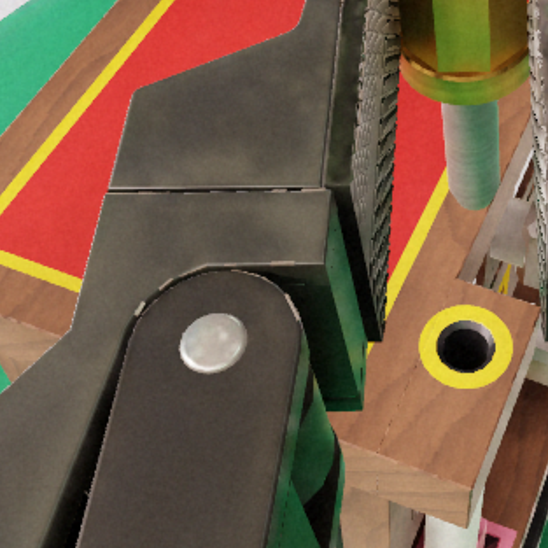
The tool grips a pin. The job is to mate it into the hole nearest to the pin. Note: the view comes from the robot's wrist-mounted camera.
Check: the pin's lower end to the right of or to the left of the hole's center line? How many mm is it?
0.4 mm left
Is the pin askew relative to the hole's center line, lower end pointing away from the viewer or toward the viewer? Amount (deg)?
0°
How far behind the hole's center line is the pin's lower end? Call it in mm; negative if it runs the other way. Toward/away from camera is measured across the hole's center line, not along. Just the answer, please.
1.6
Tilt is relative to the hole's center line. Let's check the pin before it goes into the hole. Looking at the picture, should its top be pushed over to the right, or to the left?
Right
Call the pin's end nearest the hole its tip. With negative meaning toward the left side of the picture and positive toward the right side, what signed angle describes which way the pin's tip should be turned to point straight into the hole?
-5°
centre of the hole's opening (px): [465, 345]
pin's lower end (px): [474, 197]
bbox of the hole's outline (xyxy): [440, 323, 491, 369]
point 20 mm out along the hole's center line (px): [472, 267]
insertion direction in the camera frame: [-0.07, 0.64, 0.76]
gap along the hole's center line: 32.6 mm
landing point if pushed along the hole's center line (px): [463, 335]
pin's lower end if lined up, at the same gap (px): [477, 208]
